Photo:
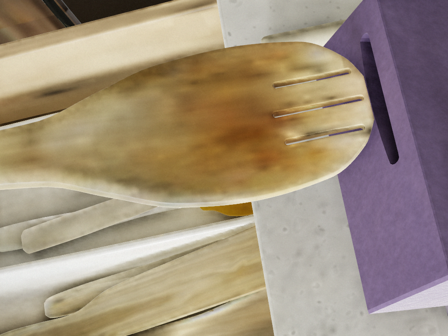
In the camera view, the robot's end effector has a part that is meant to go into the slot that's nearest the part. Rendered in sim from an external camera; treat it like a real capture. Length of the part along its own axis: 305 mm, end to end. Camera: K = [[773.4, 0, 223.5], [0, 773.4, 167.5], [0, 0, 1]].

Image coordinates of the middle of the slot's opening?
[377, 98]

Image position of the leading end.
[369, 98]

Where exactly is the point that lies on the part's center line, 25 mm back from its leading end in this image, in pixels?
[294, 110]

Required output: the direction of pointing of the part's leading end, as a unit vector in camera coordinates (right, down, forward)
[0.99, -0.17, 0.01]

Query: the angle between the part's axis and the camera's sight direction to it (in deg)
78

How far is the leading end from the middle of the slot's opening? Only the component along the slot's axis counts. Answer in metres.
0.0032 m

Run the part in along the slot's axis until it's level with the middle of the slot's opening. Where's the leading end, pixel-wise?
[377, 98]

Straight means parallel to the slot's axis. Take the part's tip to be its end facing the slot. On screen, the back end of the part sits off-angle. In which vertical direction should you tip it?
Up

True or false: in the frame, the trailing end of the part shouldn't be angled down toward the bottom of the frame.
True

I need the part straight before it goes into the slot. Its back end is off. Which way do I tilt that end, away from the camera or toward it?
Toward the camera.

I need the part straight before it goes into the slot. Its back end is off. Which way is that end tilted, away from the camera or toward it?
Away from the camera.

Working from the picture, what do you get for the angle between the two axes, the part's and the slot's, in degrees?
22
